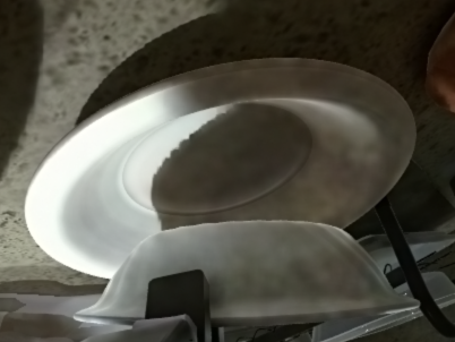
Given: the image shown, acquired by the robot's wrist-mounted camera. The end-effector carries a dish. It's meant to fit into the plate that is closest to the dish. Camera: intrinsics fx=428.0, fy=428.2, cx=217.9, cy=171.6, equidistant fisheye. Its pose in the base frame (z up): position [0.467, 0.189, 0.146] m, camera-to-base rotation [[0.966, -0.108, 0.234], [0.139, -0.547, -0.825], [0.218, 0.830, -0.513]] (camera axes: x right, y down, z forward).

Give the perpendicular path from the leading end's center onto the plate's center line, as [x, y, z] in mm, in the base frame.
[-2.5, -3.7, 0.0]

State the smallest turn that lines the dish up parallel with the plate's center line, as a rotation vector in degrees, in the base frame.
[-15, 9, 0]

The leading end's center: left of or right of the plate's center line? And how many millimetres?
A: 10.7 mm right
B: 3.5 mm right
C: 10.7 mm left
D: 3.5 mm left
B

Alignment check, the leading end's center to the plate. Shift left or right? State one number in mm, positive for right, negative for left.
-3.5

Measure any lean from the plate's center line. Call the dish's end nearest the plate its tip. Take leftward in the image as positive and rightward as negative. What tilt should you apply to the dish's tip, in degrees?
13°

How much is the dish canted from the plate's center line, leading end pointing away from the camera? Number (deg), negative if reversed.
-12

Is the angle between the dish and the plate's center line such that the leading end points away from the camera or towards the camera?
towards

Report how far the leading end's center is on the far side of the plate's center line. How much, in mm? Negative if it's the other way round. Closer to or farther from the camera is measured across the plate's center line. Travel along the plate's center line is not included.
-2.9

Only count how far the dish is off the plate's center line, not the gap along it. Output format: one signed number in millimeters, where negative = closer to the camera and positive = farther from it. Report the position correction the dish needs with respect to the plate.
2.9
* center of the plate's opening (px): (232, 216)
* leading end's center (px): (244, 238)
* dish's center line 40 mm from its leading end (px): (247, 311)
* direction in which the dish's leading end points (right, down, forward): [-0.02, -0.95, 0.31]
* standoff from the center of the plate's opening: 16.1 mm
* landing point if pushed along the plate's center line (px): (237, 213)
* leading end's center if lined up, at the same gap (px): (238, 241)
